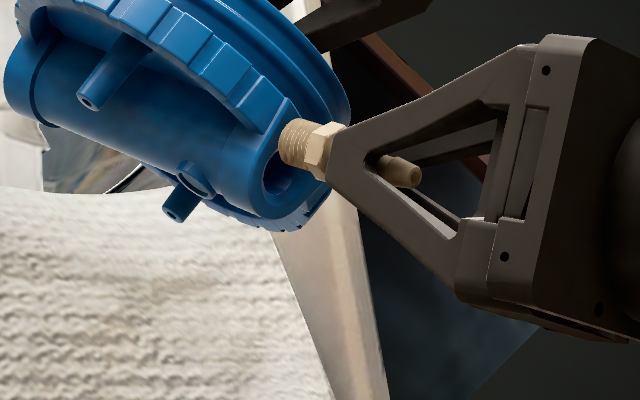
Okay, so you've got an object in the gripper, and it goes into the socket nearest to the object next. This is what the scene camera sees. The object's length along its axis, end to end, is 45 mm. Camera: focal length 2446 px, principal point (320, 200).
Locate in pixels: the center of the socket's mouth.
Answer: (285, 173)

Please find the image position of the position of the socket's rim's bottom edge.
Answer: (273, 202)

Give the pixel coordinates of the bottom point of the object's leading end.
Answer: (285, 163)

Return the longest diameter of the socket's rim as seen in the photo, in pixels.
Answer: 61 px

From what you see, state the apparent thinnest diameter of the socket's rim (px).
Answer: 39 px

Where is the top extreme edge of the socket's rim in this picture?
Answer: (296, 145)

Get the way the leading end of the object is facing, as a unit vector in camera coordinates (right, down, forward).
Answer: [-0.74, -0.24, 0.63]

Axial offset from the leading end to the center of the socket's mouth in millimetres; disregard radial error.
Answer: 4 mm

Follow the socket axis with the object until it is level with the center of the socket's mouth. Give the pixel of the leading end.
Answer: (284, 137)

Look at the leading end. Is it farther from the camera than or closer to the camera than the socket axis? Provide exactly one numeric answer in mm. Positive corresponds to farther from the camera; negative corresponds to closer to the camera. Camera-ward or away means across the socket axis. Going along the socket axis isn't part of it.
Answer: -6

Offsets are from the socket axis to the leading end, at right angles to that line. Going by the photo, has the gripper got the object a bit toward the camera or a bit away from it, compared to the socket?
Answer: A bit toward the camera, 6 mm.

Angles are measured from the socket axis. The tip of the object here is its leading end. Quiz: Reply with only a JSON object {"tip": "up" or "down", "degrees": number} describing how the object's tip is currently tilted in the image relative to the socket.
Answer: {"tip": "down", "degrees": 4}
